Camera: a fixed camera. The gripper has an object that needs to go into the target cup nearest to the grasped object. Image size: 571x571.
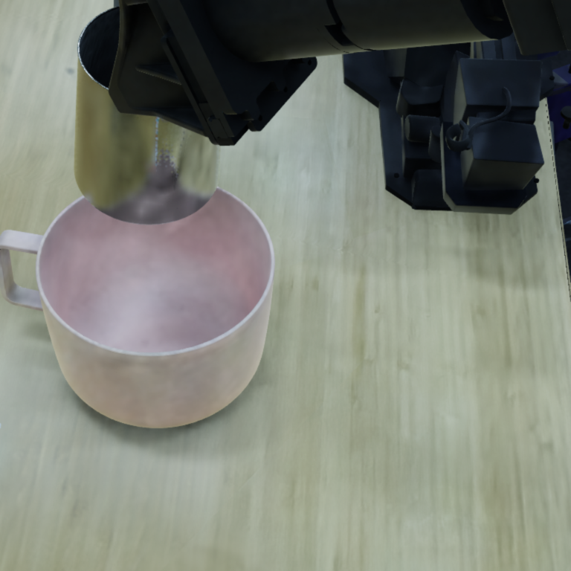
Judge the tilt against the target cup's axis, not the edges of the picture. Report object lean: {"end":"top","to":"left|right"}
{"end":"top","to":"right"}

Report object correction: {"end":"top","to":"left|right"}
{"end":"top","to":"left"}

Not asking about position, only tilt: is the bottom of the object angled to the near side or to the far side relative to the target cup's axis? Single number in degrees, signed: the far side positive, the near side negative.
3

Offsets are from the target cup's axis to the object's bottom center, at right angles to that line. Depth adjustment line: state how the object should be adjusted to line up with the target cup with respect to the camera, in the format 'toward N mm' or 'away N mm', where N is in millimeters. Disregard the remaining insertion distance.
toward 35 mm

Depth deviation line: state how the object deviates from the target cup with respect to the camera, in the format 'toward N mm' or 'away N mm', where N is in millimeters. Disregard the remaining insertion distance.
away 35 mm
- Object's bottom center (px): [147, 171]
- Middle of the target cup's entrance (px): [156, 259]
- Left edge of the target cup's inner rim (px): [38, 265]
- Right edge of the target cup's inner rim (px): [272, 252]
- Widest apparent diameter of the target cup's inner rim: 232 px
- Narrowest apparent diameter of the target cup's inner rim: 174 px
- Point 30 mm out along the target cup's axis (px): [154, 220]
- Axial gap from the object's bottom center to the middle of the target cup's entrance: 0.031 m
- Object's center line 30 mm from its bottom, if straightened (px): [144, 129]
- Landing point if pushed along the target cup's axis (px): [149, 211]
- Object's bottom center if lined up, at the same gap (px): [154, 219]
